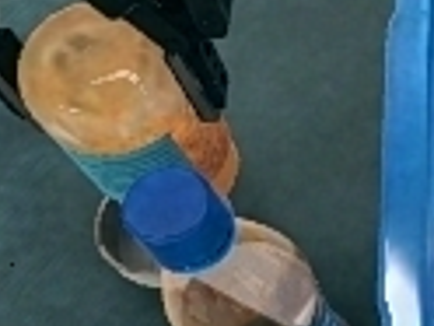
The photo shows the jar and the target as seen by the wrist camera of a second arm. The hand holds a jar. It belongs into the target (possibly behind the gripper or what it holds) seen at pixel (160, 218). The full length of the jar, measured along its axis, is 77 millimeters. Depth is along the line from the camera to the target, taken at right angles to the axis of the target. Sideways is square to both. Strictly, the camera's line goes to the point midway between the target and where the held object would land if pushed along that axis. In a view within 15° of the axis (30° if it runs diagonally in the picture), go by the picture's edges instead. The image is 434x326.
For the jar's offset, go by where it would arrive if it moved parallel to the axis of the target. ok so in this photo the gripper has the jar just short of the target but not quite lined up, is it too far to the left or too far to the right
too far to the right
